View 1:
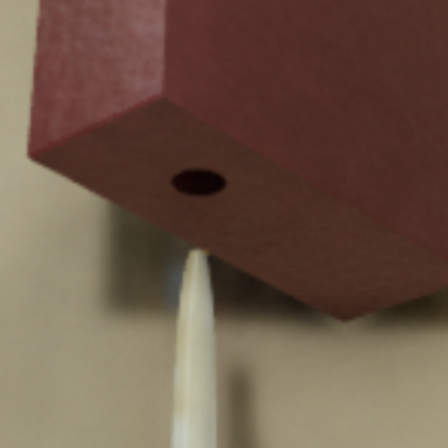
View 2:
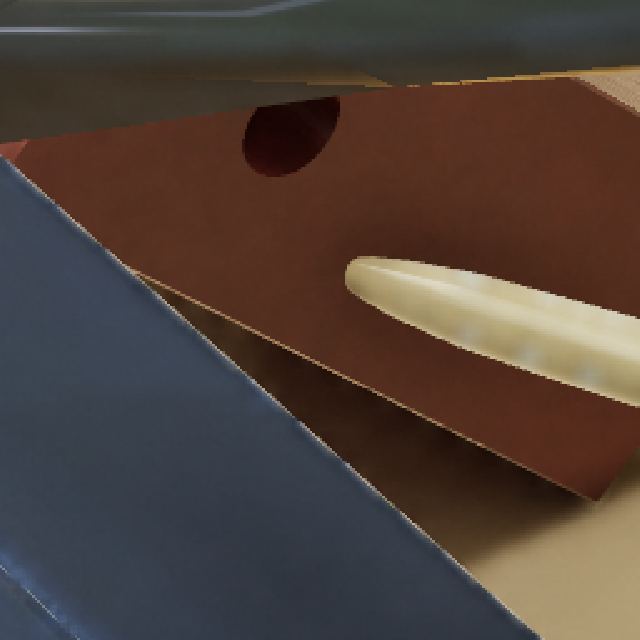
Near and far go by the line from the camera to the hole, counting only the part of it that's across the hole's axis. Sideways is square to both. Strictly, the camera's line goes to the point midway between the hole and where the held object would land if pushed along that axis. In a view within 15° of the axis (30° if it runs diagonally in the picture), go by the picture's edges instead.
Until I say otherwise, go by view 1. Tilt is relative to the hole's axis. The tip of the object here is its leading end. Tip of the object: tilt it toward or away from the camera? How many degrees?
Toward, 23°
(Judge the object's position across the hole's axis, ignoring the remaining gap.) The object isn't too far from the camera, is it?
Yes, it is.
